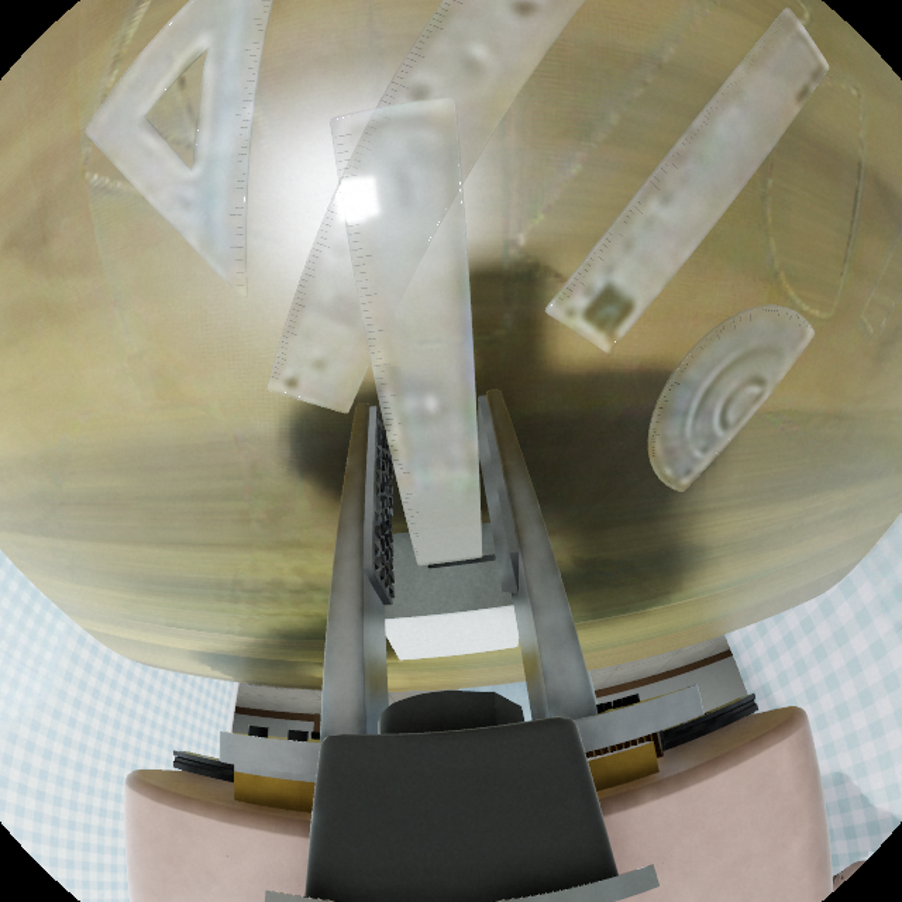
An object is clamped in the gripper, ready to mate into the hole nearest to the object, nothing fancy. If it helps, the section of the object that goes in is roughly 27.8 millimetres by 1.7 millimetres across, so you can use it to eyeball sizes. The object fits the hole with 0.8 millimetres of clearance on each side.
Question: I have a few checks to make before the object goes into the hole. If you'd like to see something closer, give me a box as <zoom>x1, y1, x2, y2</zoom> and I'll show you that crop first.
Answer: <zoom>310, 320, 600, 610</zoom>
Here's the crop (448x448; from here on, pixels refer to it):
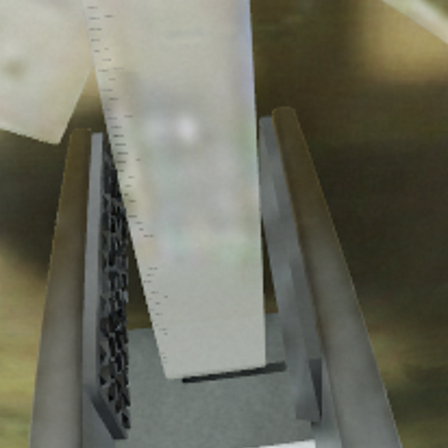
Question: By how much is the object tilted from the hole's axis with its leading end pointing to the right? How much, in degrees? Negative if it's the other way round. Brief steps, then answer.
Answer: Leading end at (215, 372)
50 mm back along its center line: (197, 244)
If it were straight, that would be at (195, 244)
The difference has a component of 2.3 px to the right
At about 4.58 px/mm, that's 2.3 / 4.58 = 0.5 mm
Its back end leans asin(0.5 / 50) = 1° that way, so its leading end points to the left
So: -1
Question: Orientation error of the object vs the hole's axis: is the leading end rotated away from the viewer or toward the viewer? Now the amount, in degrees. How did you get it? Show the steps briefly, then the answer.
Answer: If it were straight, the object would be seen about 34° from end-on
It's seen about 34° from end-on
Its back end leans 34 - 34 = 0°
So: 0 degrees
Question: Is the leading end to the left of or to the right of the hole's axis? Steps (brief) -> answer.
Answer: Leading end at (215, 372), hole at (234, 372)
Gap along the axis ≈ 1.5 mm
Pushed straight in, it lands at (215, 375)
Its miss has a component of 18.4 px to the left
Scale that way ≈ 3.59 px/mm
Offset = 18.4 / 3.59 = 5.1 mm
So: Left
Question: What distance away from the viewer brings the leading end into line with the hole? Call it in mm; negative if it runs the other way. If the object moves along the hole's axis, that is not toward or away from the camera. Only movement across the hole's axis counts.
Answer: 0.0
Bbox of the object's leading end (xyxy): [167, 364, 263, 380]
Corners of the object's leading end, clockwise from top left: (167, 375), (262, 364), (263, 369), (168, 380)
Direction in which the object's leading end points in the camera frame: [0.08, 0.76, 0.65]
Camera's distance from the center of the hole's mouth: 17.5 cm
